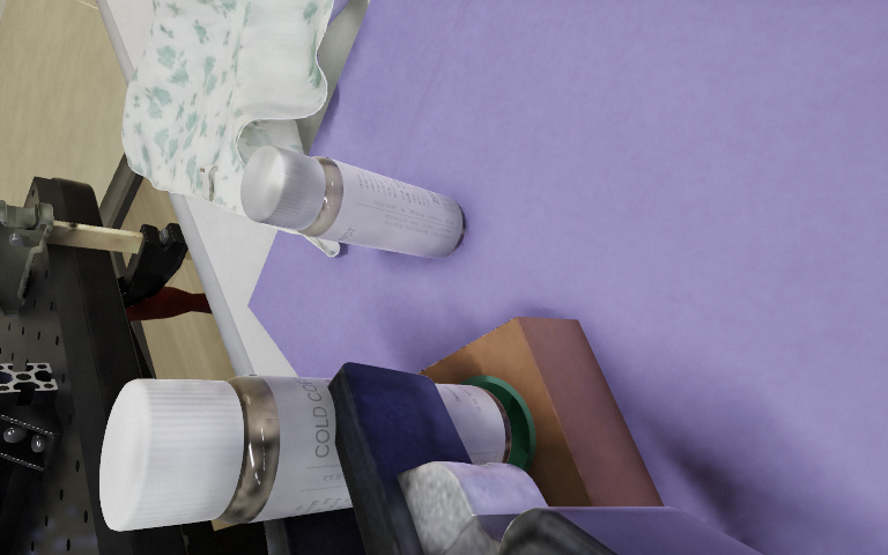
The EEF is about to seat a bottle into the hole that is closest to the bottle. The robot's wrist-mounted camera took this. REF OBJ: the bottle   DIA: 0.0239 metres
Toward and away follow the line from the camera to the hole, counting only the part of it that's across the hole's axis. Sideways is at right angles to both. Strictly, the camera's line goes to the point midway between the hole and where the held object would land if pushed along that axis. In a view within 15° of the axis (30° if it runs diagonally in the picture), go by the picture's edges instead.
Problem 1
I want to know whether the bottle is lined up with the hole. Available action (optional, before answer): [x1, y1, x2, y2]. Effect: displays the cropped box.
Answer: [70, 15, 610, 555]
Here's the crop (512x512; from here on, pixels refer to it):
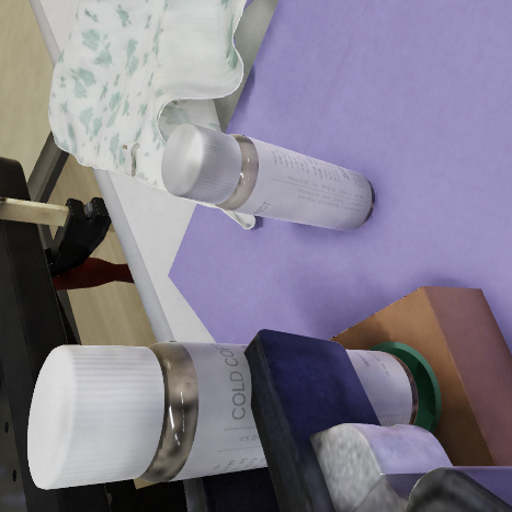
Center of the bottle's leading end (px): [385, 398]
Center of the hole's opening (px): [393, 396]
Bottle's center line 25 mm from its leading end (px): [311, 401]
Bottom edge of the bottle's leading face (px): [393, 446]
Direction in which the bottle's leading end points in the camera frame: [0.71, 0.17, 0.69]
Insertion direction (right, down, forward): [0.63, 0.09, 0.77]

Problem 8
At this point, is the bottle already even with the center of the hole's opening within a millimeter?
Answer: No
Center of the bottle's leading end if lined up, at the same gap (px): [375, 400]
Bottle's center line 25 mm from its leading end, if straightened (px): [318, 414]
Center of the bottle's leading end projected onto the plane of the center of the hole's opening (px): [403, 393]

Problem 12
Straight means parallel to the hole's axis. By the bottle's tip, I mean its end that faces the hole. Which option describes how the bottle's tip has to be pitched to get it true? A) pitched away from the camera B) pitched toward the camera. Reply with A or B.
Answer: A

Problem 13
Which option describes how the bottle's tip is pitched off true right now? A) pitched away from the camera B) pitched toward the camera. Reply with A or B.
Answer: B

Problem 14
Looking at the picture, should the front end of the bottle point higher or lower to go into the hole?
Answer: higher

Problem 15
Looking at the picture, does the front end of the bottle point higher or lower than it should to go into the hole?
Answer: lower

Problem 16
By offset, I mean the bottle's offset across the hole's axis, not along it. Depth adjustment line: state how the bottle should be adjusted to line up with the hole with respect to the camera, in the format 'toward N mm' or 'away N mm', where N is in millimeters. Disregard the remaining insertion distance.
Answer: away 3.3 mm

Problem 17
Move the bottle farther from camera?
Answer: Yes
